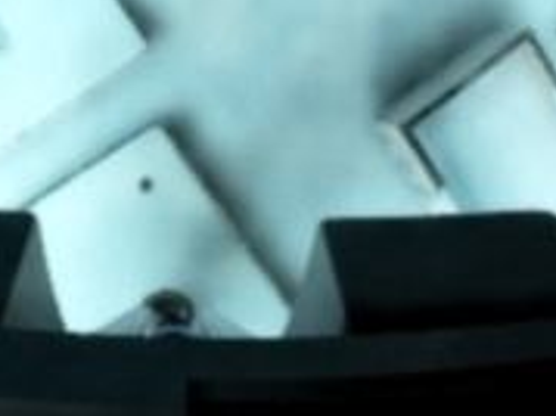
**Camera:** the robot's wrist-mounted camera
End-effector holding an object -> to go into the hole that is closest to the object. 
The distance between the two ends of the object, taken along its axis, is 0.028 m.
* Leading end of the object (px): [173, 331]
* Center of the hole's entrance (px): [166, 313]
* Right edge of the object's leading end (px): [191, 331]
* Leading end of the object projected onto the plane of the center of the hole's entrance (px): [173, 328]
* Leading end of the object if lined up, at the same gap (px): [166, 316]

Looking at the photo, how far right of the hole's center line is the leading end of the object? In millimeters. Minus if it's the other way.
1.7

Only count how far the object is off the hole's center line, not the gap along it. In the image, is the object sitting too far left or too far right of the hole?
Right

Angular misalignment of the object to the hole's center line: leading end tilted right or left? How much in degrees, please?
Unclear from this view: somewhere between 20 deg left and 17 deg right. I'd look again from closer, or from another side.

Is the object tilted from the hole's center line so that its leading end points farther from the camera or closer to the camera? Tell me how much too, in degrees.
Hard to tell from this view: probably between 18 deg closer and 22 deg farther. A closer look or another angle would help.

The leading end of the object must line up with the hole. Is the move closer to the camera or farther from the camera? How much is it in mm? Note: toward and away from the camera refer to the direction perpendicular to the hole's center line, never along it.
Closer, 3.8 mm
